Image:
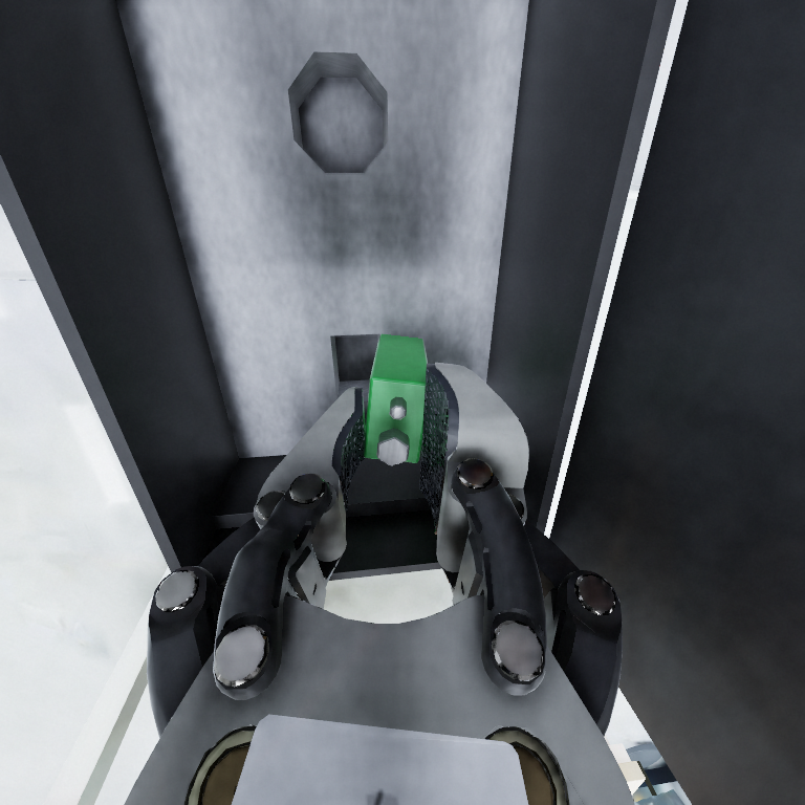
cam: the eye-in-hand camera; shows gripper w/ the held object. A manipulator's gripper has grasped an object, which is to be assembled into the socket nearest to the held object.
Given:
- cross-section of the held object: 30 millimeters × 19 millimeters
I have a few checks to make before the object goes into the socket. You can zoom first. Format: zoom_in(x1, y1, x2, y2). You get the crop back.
zoom_in(290, 280, 480, 470)
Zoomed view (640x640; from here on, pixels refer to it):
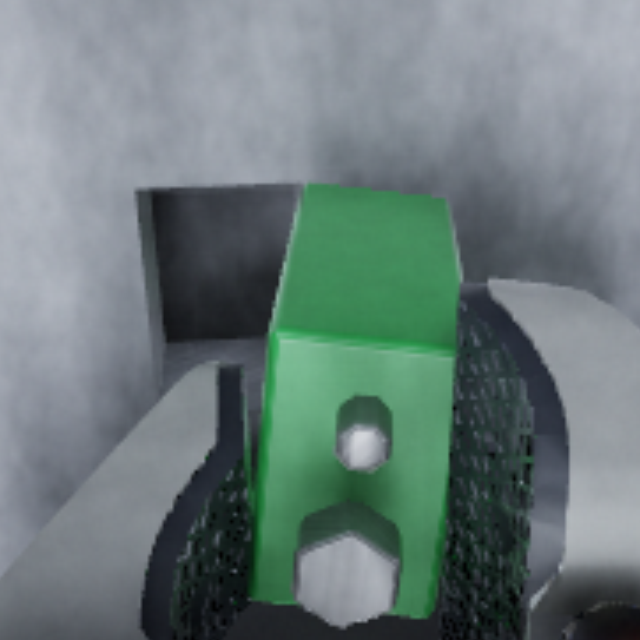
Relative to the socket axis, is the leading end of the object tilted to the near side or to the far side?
far side
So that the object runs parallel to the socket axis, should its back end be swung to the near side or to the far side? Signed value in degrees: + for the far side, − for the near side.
3
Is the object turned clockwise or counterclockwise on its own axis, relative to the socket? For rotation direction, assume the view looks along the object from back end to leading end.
clockwise
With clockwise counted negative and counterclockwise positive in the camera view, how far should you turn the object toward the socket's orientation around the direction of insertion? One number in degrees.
+7°
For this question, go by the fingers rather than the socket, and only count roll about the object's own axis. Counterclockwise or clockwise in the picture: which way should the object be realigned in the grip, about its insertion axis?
counterclockwise
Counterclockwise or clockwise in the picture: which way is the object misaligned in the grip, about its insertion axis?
clockwise
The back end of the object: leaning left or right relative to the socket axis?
left
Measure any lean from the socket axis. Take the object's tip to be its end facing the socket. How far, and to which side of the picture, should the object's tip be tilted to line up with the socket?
7° to the left
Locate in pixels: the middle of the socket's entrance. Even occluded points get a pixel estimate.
x=227, y=303
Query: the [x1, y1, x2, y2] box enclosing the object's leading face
[281, 178, 451, 408]
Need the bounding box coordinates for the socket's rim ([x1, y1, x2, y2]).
[133, 181, 311, 416]
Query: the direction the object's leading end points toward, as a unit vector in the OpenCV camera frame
[0.00, -0.44, 0.90]
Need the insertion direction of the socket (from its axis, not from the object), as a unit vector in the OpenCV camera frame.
[-0.11, -0.47, 0.88]
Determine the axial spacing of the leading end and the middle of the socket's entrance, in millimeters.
3 mm
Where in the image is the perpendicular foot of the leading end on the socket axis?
x=227, y=312
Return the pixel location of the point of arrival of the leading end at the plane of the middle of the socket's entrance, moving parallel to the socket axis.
x=361, y=290
